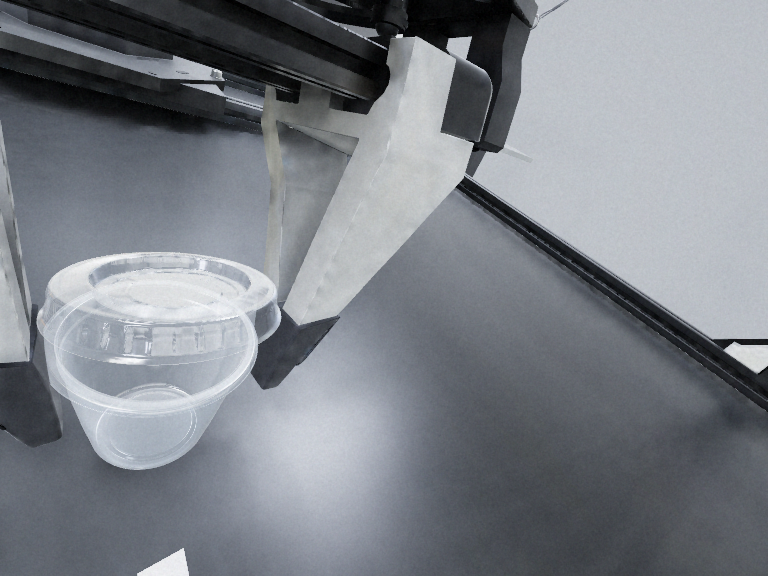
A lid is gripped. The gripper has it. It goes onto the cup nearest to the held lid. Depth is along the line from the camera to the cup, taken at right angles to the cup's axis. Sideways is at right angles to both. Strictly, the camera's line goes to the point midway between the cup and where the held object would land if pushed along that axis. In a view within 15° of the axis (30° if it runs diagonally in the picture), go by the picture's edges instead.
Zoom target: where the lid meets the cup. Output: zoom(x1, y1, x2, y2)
zoom(0, 120, 450, 570)
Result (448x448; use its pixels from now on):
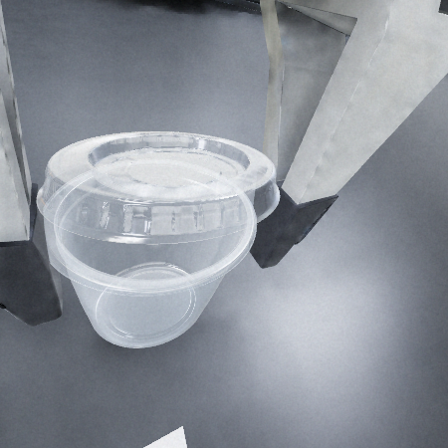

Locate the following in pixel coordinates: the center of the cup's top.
(162, 212)

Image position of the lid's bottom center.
(175, 188)

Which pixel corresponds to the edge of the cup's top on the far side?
(171, 157)

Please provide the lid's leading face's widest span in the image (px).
242 px

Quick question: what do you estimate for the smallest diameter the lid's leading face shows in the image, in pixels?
90 px

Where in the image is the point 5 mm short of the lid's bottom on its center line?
(176, 168)

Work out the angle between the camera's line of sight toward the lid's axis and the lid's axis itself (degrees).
65°

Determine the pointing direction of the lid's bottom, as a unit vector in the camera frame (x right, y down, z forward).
[-0.20, 0.93, 0.31]

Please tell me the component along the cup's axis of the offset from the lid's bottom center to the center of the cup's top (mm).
6.9 mm

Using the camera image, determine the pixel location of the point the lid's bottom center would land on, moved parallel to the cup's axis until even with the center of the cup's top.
(172, 210)

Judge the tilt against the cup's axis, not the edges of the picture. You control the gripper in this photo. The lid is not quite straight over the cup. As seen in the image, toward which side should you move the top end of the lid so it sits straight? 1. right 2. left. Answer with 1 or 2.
1

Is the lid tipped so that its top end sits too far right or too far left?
left

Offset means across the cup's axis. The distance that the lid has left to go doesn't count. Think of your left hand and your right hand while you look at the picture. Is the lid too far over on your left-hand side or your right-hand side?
It's too far over on the right-hand side.

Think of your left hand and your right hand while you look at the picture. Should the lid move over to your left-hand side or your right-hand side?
It should move over to the left-hand side.

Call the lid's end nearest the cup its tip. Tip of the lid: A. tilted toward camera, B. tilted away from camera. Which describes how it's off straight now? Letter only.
A

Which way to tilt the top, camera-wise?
Toward the camera.

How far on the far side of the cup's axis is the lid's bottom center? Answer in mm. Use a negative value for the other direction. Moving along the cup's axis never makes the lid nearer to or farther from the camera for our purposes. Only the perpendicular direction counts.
1.0

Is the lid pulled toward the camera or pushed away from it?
pushed
